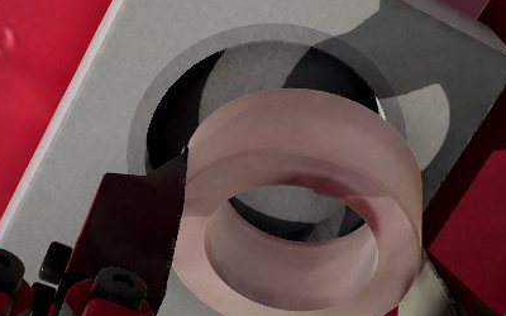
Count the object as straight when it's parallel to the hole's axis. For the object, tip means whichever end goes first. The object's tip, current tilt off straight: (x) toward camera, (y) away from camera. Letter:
x

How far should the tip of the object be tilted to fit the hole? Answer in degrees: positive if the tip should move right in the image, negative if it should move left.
-15°

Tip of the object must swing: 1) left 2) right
1

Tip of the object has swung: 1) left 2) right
2

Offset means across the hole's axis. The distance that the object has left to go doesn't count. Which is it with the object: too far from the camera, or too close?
Too far from the camera, 1.0 mm.

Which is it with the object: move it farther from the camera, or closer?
Move it closer to the camera, 1.0 mm.

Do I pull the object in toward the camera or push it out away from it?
Pull it in toward the camera, 1.0 mm.

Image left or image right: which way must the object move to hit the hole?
Image left
